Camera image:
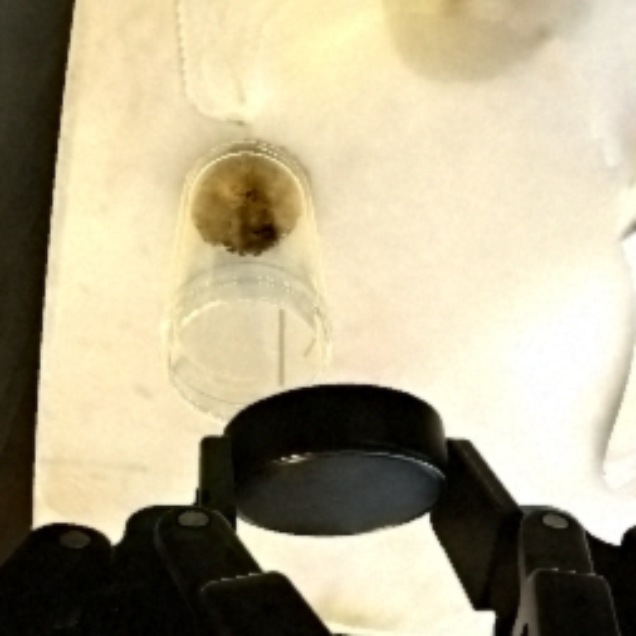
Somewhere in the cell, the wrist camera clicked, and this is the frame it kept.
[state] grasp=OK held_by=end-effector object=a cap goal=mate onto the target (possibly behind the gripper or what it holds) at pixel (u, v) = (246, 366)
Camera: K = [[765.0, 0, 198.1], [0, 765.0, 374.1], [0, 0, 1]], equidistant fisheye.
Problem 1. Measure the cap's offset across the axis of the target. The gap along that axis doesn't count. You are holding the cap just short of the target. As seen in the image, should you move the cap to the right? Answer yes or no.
No

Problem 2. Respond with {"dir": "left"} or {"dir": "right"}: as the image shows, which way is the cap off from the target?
{"dir": "right"}

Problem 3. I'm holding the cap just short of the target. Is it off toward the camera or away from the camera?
It's off toward the camera.

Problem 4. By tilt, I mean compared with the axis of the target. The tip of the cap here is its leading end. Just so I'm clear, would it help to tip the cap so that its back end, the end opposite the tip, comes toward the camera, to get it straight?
Yes

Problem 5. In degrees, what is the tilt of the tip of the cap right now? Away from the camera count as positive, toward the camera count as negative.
-20.3°
